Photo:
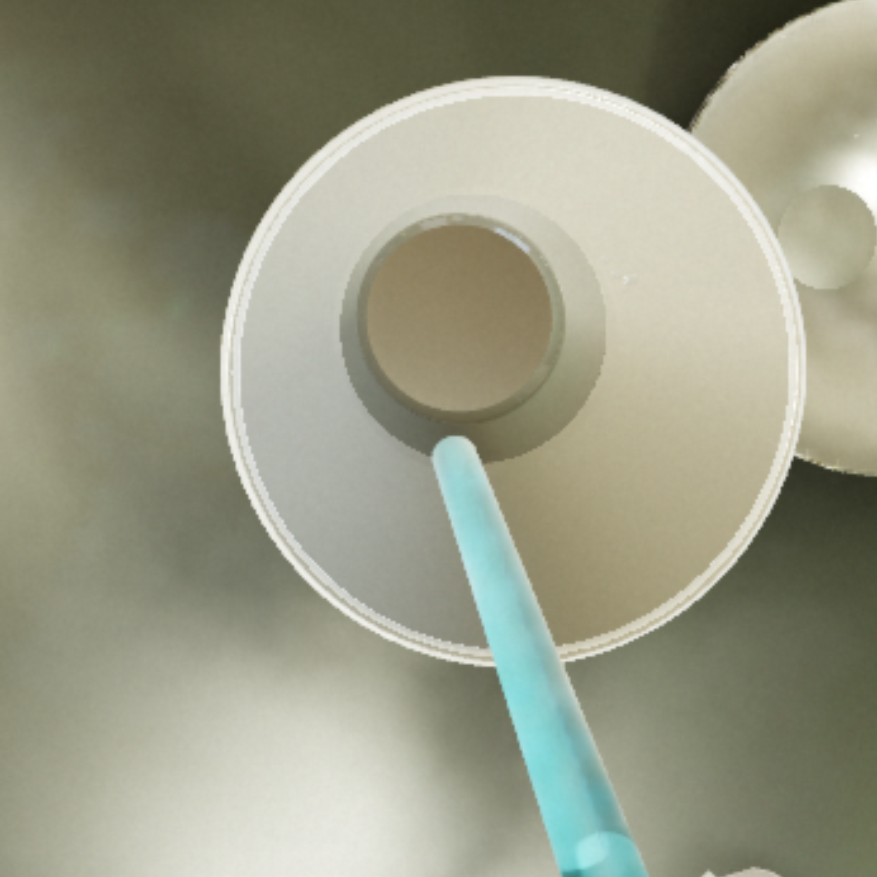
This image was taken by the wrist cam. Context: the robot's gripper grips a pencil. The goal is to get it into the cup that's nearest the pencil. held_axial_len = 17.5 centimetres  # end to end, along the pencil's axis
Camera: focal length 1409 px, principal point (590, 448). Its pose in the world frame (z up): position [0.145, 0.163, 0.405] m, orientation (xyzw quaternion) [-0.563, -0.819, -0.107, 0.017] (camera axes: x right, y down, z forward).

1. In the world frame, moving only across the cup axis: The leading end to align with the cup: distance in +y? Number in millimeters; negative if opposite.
6.6

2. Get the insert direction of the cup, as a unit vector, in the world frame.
[0.00, 0.00, -1.00]

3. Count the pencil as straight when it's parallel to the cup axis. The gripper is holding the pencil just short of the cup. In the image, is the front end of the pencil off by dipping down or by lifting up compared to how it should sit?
up

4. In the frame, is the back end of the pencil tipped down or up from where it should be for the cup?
down

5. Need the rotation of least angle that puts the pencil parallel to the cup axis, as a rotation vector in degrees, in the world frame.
[7, -8, 0]

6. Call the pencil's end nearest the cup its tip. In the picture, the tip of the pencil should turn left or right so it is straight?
right

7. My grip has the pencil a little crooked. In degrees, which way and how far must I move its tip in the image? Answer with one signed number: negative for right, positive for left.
-3°

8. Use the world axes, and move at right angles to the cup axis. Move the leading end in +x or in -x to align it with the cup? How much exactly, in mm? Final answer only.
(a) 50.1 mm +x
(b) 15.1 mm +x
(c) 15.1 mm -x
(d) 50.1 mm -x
c

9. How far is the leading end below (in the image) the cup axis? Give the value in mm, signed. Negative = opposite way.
11.5

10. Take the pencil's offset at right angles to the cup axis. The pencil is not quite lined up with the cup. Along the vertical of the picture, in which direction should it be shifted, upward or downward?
Upward
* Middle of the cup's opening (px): (522, 381)
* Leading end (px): (453, 454)
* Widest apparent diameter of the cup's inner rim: 564 px
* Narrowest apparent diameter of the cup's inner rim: 553 px
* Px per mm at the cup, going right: 6.0

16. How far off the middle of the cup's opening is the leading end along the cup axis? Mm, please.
Unclear from nearly end-on: probably 0 to 9 mm. A look from the side would settle it.
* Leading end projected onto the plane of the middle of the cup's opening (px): (452, 452)
